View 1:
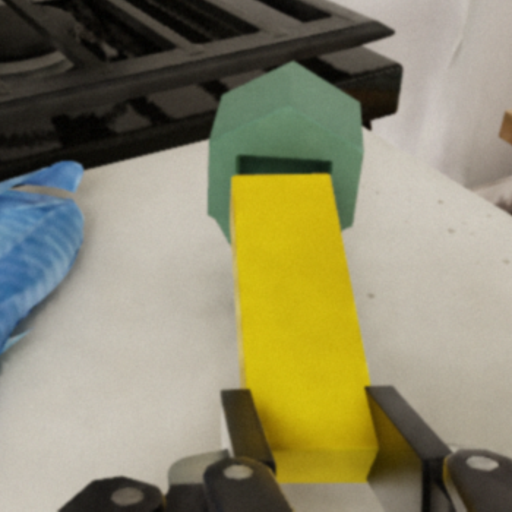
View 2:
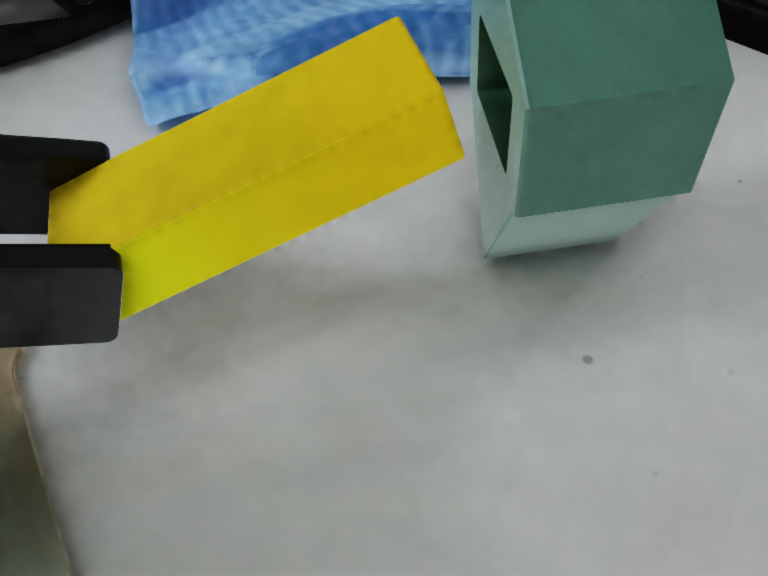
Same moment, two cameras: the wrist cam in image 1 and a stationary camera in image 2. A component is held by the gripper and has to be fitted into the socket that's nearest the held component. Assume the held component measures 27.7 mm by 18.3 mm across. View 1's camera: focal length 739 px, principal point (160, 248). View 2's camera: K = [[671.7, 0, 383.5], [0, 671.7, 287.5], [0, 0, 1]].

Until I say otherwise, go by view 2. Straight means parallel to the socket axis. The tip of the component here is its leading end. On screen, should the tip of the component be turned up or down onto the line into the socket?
down
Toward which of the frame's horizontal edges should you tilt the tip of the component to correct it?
Toward the bottom edge
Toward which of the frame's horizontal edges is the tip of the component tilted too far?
Toward the top edge
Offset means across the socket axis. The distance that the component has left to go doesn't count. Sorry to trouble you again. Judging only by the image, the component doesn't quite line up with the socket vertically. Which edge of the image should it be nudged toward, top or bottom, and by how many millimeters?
Bottom, 3.3 mm
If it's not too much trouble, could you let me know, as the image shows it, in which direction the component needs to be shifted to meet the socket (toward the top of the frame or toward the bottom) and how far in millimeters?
Toward the bottom of the frame, 3.3 mm
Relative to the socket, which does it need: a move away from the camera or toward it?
away
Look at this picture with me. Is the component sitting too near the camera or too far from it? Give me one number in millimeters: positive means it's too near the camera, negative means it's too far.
+1.6 mm
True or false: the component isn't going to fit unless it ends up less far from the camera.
False
